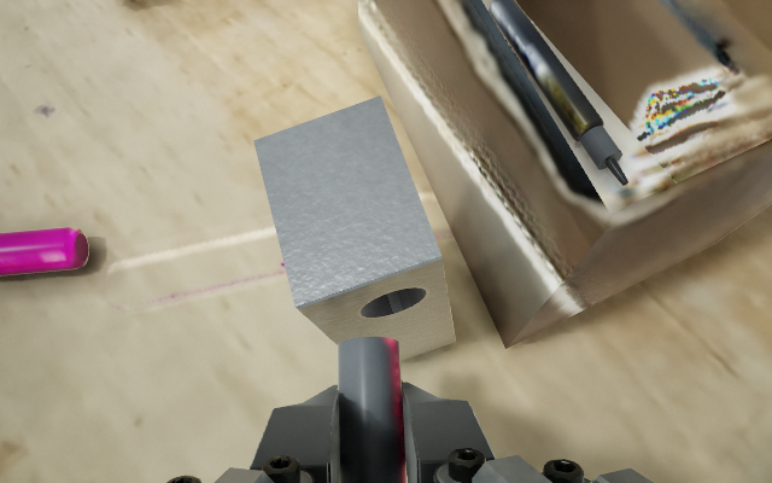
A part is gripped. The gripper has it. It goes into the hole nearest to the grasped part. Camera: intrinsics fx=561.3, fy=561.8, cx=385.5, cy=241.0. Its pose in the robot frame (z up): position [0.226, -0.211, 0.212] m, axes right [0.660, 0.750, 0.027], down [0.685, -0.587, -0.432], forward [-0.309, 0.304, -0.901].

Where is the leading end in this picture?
(368, 344)
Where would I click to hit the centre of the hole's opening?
(393, 303)
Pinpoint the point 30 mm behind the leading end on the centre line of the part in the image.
(372, 475)
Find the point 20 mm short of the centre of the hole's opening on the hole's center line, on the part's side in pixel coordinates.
(417, 376)
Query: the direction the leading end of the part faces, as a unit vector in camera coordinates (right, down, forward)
[-0.04, -0.91, 0.41]
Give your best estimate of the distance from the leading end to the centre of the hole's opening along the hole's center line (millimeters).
9 mm
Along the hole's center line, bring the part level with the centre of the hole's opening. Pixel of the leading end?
(357, 309)
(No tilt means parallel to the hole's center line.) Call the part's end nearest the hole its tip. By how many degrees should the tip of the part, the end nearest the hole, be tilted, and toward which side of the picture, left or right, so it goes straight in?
15° to the left
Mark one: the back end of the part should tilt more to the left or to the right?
right
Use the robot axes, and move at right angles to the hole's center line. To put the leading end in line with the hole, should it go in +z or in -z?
-z
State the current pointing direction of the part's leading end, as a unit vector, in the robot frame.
[-0.78, 0.63, 0.02]
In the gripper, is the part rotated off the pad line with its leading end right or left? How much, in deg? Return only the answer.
0°
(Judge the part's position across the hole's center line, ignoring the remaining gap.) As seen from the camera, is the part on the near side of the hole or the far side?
near
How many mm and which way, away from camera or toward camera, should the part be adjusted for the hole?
4 mm away from the camera.
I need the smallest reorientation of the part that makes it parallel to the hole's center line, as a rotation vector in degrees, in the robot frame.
[-1, -1, 15]
